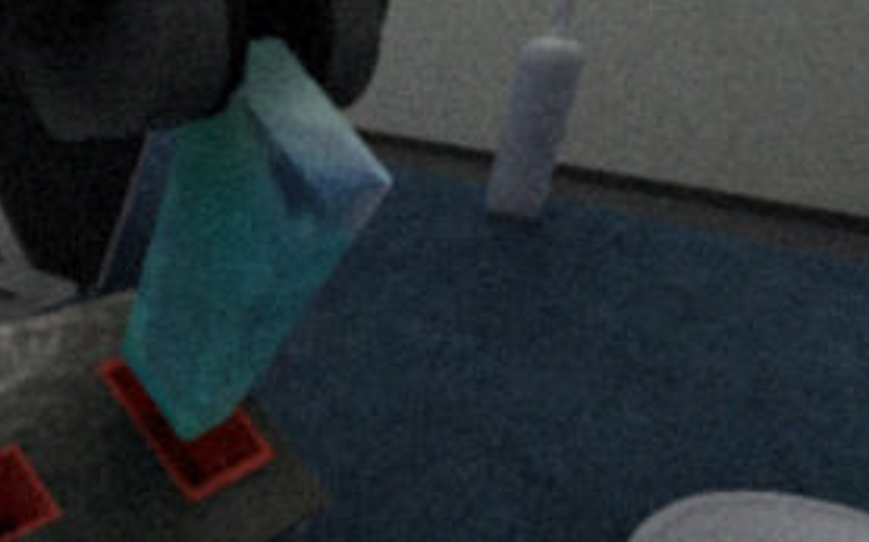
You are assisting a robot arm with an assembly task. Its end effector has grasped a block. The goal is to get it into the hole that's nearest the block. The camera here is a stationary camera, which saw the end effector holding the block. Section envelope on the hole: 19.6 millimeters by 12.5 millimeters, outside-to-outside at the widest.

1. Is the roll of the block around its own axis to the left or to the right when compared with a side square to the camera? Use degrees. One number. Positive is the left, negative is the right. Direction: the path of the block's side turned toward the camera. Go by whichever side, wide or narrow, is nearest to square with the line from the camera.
33
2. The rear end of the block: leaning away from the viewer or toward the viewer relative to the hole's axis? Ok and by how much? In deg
toward, 6 degrees
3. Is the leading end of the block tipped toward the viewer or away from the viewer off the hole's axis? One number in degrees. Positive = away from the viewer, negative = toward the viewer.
6
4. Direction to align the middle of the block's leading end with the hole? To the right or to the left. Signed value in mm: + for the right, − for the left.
2.8
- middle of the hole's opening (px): x=187, y=411
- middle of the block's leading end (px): x=174, y=386
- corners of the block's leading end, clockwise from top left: x=117, y=353, x=166, y=332, x=229, y=419, x=183, y=445
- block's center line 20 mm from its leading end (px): x=217, y=296
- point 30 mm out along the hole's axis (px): x=261, y=246
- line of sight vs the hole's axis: 35 degrees
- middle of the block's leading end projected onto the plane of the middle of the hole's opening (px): x=168, y=402
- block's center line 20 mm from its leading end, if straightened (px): x=217, y=278
